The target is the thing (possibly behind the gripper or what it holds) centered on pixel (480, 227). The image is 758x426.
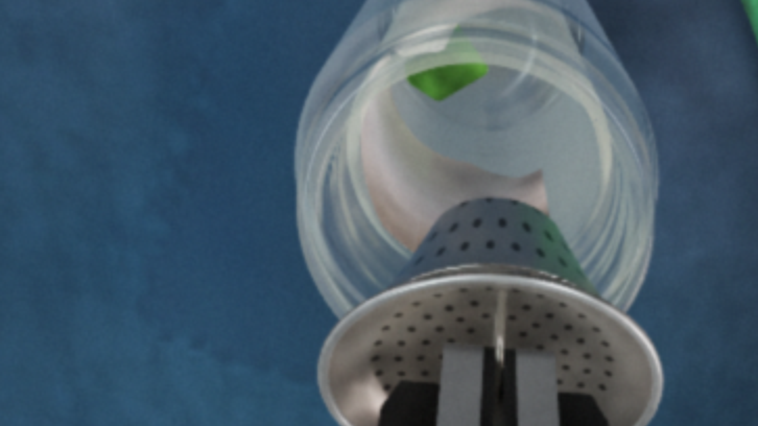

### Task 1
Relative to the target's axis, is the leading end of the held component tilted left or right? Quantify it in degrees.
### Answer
Right, 1.5°
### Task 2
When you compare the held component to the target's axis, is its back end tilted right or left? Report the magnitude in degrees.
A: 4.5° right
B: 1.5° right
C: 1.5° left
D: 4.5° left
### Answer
C
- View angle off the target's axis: 17.7°
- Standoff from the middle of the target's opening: 8.2 mm
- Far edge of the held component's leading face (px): (497, 293)
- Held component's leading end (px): (496, 246)
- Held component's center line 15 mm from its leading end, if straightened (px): (497, 282)
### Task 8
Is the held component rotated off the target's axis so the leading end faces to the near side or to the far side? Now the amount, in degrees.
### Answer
Near side, 27.5°
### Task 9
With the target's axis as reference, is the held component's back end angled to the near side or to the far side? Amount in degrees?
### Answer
Far side, 27.5°
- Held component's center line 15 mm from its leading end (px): (495, 323)
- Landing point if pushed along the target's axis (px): (496, 229)
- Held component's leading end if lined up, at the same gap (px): (480, 244)
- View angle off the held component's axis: 46.1°
